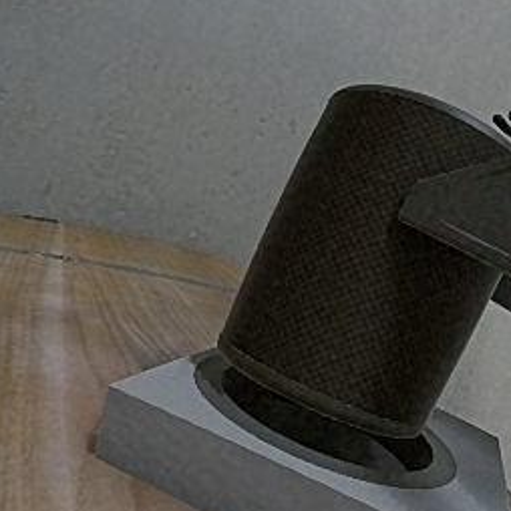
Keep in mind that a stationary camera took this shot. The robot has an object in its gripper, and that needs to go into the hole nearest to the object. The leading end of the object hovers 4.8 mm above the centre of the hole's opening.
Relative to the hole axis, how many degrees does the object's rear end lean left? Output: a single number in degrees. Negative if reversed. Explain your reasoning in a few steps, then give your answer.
Bottom at (318, 389)
50 mm back along its center line: (377, 263)
If it were straight, that would be at (371, 260)
The difference has a component of 6.2 px right
At about 2.94 px/mm, that's 6.2 / 2.94 = 2.1 mm
Its rear end leans asin(2.1 / 50) = 2° that way, so its bottom points left
Final answer: -2
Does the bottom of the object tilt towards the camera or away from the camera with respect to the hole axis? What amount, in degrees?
Towards, 6°
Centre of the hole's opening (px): (330, 410)
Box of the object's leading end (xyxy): [216, 346, 415, 441]
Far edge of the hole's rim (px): (340, 382)
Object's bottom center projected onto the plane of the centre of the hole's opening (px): (313, 401)
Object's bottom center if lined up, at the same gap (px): (335, 398)
